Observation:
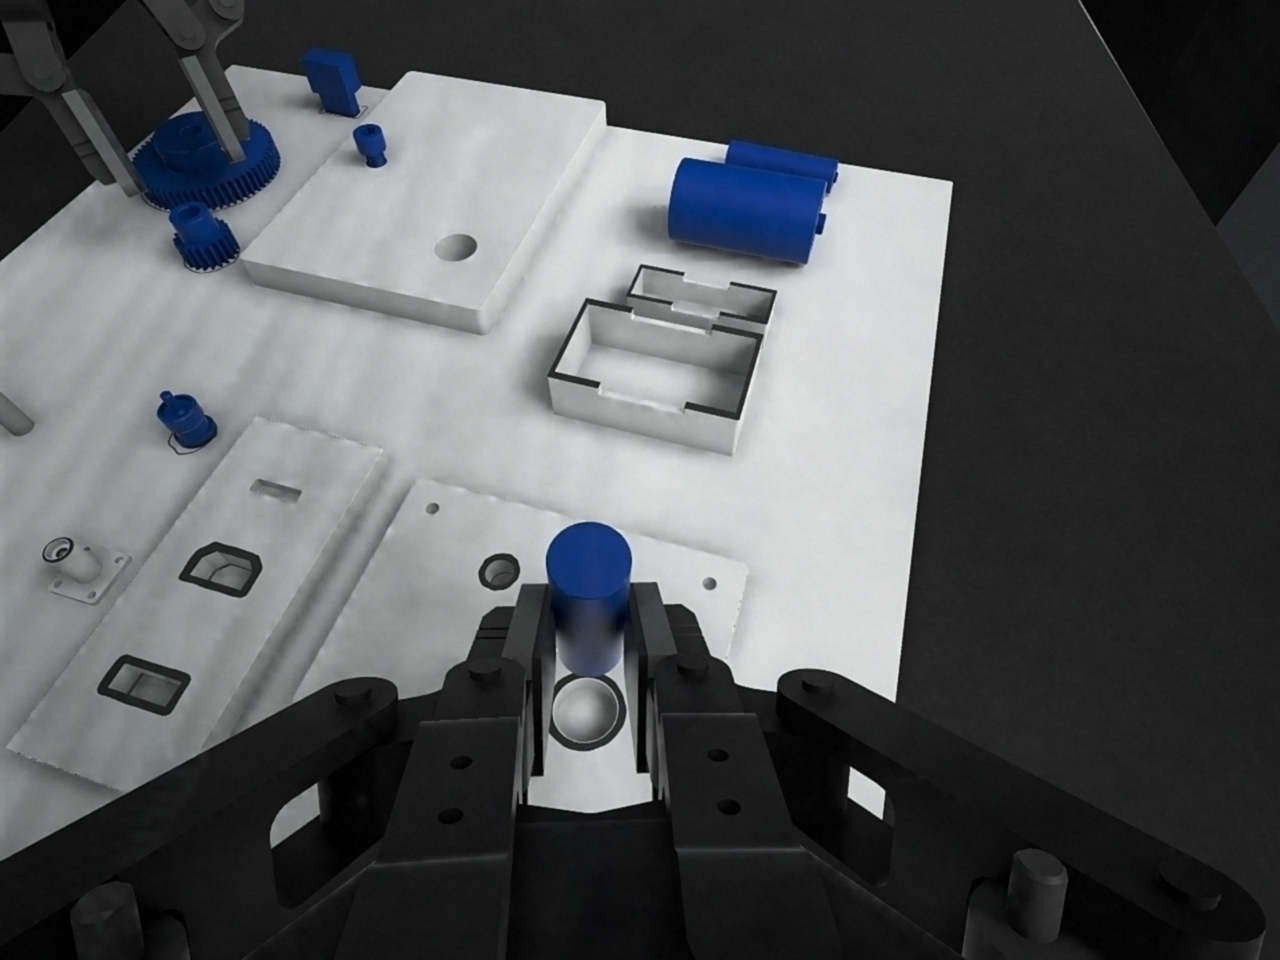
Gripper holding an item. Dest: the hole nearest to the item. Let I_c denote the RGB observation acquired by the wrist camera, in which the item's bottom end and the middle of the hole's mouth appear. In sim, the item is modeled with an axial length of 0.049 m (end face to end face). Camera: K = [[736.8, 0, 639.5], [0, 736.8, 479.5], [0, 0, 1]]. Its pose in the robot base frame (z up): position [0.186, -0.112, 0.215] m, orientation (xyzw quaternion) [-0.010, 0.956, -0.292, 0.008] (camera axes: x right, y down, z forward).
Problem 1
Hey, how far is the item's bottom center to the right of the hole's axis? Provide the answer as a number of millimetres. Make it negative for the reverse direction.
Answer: 4
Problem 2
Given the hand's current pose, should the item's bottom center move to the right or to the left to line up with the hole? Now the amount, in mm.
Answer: Left, 4 mm
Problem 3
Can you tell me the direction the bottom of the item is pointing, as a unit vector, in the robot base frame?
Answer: [0.06, -0.05, -1.00]
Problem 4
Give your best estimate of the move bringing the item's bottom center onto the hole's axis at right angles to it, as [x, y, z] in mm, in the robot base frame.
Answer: [2.6, 7.5, 0.0]
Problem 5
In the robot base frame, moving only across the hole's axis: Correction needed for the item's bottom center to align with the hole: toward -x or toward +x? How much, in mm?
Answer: +x, 3 mm
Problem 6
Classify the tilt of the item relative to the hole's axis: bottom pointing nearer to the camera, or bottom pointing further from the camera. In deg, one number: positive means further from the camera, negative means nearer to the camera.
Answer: 4
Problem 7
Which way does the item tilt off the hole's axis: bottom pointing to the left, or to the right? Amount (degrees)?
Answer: Left, 3°
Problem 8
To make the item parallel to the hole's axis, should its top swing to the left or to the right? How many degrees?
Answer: Left, 3°
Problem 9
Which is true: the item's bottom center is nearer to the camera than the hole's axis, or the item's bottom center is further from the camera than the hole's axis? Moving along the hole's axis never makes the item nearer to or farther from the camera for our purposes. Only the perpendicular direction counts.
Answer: Further
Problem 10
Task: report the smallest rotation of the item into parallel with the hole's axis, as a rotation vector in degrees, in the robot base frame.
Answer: [3, 4, 0]
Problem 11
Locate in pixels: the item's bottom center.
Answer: (590,645)
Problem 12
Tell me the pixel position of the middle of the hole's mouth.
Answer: (585,709)
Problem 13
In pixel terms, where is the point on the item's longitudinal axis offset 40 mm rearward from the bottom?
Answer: (589,578)
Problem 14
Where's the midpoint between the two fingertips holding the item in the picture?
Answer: (589,639)
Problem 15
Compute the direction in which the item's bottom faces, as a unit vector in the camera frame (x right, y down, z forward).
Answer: [-0.05, 0.52, 0.85]
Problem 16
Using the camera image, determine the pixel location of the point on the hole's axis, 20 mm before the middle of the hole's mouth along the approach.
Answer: (579,685)
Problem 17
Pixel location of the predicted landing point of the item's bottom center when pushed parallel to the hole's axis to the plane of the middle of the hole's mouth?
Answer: (596,682)
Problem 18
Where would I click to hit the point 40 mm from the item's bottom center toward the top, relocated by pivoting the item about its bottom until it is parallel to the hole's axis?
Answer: (577,569)
